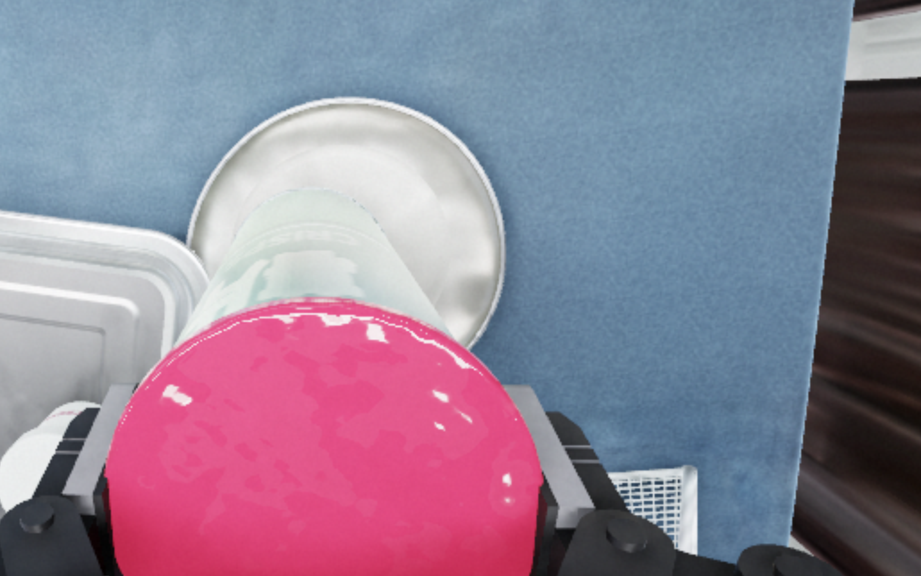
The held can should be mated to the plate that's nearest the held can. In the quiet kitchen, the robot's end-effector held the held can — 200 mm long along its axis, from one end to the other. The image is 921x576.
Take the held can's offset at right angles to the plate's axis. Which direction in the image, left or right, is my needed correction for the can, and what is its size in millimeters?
Right, 14.4 mm

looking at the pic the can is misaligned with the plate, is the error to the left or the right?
to the left
